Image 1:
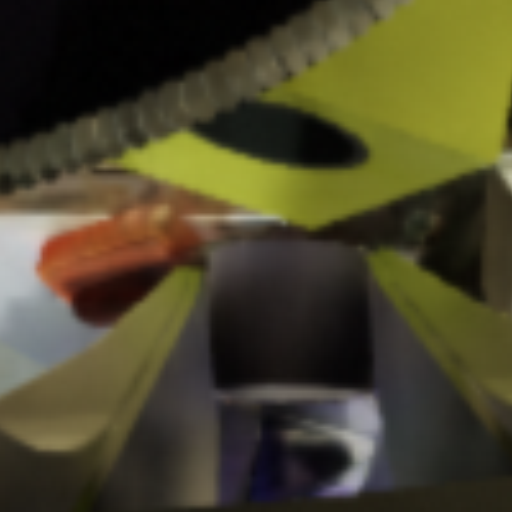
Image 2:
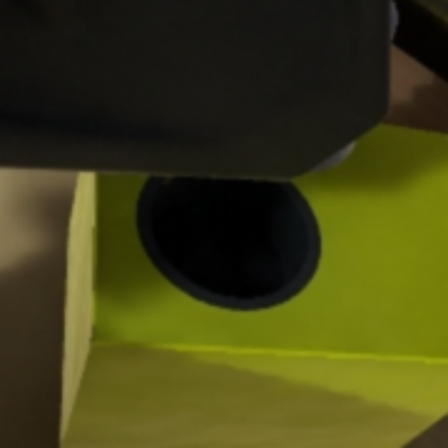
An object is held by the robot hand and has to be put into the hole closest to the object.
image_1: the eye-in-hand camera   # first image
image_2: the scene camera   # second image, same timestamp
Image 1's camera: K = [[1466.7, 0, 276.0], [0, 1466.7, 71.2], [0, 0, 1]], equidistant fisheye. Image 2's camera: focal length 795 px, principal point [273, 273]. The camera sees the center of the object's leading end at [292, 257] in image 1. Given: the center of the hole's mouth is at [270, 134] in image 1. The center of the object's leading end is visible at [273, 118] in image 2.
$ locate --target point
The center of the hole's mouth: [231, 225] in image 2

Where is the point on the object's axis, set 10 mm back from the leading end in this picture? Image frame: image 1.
[290, 349]
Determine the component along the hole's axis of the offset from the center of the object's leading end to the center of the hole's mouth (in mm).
11.7
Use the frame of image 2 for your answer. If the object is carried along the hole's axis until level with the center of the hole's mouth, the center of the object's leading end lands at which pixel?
[243, 183]
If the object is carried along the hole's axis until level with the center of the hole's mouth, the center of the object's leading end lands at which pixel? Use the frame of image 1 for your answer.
[315, 155]
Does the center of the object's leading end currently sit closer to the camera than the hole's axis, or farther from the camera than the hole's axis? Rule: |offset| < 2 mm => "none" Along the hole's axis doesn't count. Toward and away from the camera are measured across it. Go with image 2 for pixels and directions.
Farther
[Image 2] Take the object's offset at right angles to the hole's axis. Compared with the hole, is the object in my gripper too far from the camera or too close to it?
It's too far from the camera.
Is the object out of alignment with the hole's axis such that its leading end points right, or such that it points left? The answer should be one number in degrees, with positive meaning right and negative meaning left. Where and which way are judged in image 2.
8
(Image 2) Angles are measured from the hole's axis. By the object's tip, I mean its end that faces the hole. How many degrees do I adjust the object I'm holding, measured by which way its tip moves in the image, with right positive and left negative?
-8°
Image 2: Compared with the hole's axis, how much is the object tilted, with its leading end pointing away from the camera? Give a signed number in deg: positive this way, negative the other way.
-9
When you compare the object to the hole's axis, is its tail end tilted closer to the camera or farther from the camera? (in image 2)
Farther
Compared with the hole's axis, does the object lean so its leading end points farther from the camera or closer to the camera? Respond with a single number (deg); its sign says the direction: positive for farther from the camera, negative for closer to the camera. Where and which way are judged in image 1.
0
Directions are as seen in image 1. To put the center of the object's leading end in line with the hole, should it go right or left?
Left
